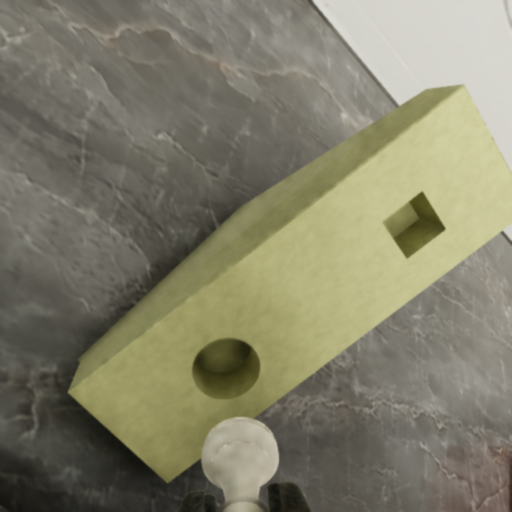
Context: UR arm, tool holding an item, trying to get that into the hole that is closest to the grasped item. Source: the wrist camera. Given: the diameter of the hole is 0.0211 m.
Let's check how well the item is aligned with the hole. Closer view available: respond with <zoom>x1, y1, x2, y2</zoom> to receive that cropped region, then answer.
<zoom>130, 232, 410, 512</zoom>
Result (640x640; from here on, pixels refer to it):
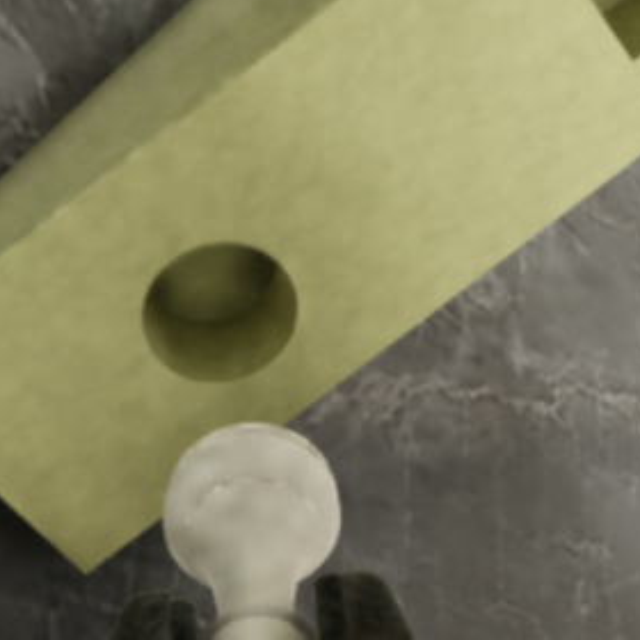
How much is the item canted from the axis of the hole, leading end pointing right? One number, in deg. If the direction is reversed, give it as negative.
5.5
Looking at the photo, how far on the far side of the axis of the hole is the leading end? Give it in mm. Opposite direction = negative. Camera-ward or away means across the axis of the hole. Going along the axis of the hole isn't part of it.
2.0
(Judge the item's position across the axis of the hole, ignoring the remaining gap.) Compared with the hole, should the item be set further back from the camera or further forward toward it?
Further forward
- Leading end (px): (251, 491)
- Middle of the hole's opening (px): (220, 314)
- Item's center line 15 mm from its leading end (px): (255, 599)
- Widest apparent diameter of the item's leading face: 168 px
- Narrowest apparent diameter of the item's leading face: 142 px
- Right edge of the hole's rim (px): (297, 298)
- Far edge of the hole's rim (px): (232, 380)
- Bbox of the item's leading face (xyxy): [166, 418, 334, 561]
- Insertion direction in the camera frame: [-0.15, -0.27, 0.95]
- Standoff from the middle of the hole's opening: 34.0 mm
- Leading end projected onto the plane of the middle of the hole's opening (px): (221, 327)
